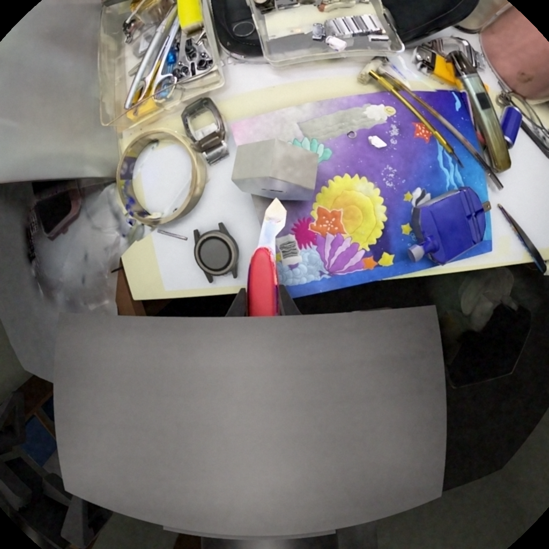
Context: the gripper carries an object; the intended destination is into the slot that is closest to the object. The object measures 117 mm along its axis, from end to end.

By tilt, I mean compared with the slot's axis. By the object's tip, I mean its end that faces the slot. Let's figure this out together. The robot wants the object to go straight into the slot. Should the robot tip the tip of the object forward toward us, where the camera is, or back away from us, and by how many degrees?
Back away from us, 9 degrees.
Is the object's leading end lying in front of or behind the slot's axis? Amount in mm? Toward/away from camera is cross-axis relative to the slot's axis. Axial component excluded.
Can't tell exactly from this view: probably between 4 mm in front and 7 mm behind. A closer look or another angle would help.
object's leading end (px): (276, 197)
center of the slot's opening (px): (273, 190)
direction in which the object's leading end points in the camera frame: [0.07, -0.96, -0.26]
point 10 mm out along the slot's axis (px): (271, 206)
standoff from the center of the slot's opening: 3 mm
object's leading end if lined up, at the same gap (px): (273, 195)
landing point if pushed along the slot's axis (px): (277, 192)
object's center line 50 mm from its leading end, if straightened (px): (264, 277)
